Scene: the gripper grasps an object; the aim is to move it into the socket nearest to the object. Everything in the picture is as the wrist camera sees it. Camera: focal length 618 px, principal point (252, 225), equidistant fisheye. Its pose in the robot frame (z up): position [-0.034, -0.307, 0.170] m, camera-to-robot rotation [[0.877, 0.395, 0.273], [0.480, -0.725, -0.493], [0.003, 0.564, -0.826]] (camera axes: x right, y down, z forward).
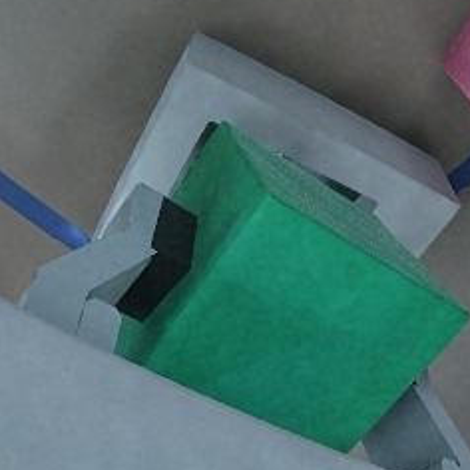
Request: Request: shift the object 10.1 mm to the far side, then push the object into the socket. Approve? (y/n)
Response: No. Swing the object's tail end 8° left and 12° to the far side, pivoting on its leading end. Turn it 7° counterclockwise, as seen from its tail end. Then make that move, and slide it straight in.
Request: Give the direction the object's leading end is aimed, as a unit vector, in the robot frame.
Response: [-0.03, -0.25, -0.97]
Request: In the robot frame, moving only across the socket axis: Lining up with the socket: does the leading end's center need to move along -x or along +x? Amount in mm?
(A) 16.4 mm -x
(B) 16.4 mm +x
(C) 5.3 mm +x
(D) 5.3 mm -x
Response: C
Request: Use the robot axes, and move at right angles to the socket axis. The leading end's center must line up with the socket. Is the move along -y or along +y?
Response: -y
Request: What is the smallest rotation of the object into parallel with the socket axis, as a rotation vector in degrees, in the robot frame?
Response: [15, -1, 0]
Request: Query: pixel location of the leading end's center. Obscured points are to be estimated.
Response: (244, 256)
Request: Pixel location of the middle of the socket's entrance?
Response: (247, 239)
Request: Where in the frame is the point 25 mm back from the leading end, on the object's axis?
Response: (260, 306)
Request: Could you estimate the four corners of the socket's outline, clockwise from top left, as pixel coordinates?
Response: (209, 119), (379, 203), (277, 334), (125, 273)
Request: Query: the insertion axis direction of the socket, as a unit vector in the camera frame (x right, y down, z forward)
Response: [0.00, -0.56, 0.83]
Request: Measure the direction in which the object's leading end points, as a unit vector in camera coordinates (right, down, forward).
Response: [-0.15, -0.37, 0.92]
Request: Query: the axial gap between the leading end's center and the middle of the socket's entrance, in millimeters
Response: 20.8 mm
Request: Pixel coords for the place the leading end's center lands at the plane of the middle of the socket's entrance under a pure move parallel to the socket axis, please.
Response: (245, 209)
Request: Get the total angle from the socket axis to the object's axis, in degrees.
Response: 15°
